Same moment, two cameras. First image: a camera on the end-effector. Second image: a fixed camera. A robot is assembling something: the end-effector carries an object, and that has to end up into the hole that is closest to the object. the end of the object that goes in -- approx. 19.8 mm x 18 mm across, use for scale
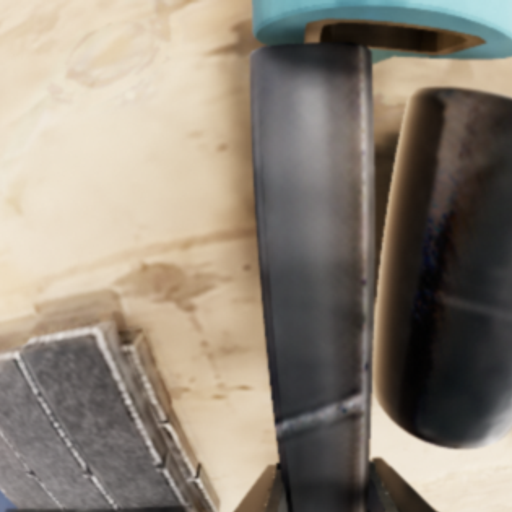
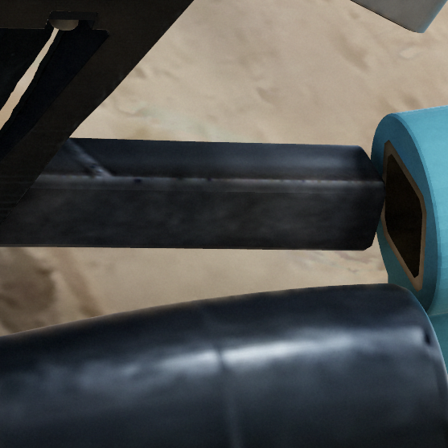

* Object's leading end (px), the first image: [310, 57]
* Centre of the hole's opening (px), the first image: [388, 38]
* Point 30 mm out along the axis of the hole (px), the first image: [383, 193]
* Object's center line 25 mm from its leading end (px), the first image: [314, 186]
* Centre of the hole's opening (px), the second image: [403, 216]
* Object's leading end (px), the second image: [366, 198]
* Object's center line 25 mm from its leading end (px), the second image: [260, 196]
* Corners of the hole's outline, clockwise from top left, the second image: [388, 147], [423, 205], [418, 285], [383, 226]
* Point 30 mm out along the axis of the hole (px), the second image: [270, 237]
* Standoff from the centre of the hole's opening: 4 mm
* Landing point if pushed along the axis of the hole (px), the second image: [382, 195]
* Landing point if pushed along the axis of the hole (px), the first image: [310, 38]

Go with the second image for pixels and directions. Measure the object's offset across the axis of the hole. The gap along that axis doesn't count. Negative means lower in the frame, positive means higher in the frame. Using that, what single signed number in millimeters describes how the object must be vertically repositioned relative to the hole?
-5 mm

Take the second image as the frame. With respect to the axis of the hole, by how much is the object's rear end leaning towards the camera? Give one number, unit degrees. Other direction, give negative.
7.1

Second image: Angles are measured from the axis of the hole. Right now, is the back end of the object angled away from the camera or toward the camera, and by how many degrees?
Toward the camera, 7.1 degrees

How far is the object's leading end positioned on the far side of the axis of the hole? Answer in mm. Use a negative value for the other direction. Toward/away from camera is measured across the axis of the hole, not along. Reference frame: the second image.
12

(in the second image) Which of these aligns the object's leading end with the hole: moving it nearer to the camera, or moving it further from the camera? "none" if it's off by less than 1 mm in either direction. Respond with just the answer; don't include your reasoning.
Nearer

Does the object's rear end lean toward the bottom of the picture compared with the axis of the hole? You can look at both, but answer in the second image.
No

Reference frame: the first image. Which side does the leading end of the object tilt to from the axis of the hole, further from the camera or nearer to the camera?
Further
